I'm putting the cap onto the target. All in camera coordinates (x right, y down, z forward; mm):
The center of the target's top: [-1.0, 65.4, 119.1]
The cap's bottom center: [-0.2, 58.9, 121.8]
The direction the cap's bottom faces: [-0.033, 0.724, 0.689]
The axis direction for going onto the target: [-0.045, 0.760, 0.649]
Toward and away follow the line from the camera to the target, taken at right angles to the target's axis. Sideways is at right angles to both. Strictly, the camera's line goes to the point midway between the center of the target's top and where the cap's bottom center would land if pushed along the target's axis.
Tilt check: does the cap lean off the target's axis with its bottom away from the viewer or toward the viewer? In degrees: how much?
3° away
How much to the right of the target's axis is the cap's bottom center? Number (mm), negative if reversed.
0.0
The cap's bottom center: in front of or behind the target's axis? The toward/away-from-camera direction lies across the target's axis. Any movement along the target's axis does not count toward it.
Behind
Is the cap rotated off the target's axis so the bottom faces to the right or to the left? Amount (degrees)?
0°
